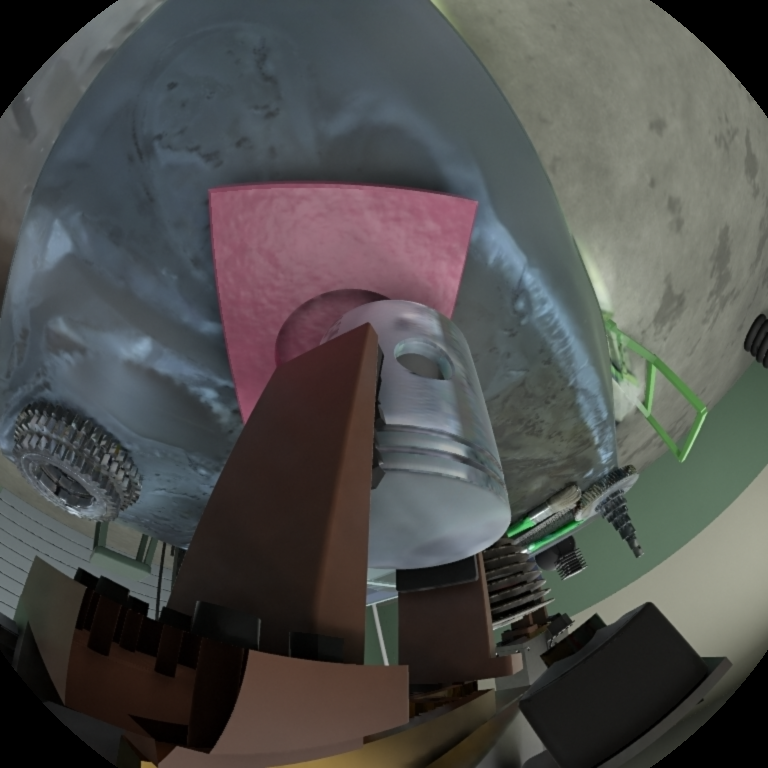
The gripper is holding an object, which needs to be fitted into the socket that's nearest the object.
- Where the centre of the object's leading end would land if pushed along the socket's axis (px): [386, 349]

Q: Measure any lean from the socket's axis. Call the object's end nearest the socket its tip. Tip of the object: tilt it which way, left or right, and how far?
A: 13° to the left

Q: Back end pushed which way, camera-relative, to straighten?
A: Away from the camera.

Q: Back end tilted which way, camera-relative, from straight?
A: Toward the camera.
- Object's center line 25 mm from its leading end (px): [392, 421]
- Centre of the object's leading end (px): [393, 370]
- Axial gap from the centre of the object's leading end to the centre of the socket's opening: 14 mm
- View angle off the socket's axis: 36 deg
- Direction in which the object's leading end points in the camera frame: [0.04, -0.65, 0.76]
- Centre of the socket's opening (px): [347, 356]
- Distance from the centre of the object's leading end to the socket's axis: 15 mm
